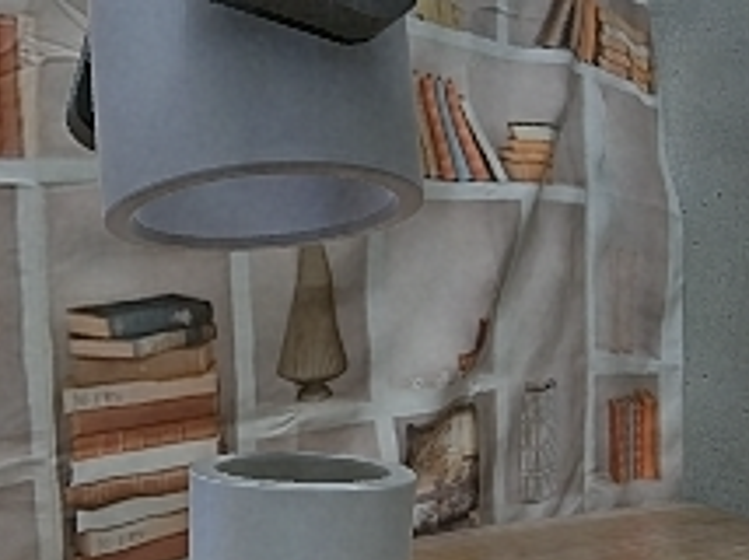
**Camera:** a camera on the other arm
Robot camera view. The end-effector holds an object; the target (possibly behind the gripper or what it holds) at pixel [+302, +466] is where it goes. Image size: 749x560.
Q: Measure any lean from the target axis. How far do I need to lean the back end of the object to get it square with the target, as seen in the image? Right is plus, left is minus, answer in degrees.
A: 5.4°
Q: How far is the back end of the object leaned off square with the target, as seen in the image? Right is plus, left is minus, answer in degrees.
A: -5.4°
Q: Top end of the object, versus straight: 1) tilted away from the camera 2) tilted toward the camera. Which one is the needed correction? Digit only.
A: 2
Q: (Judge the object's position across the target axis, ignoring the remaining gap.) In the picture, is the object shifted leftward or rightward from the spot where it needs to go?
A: It's shifted leftward.
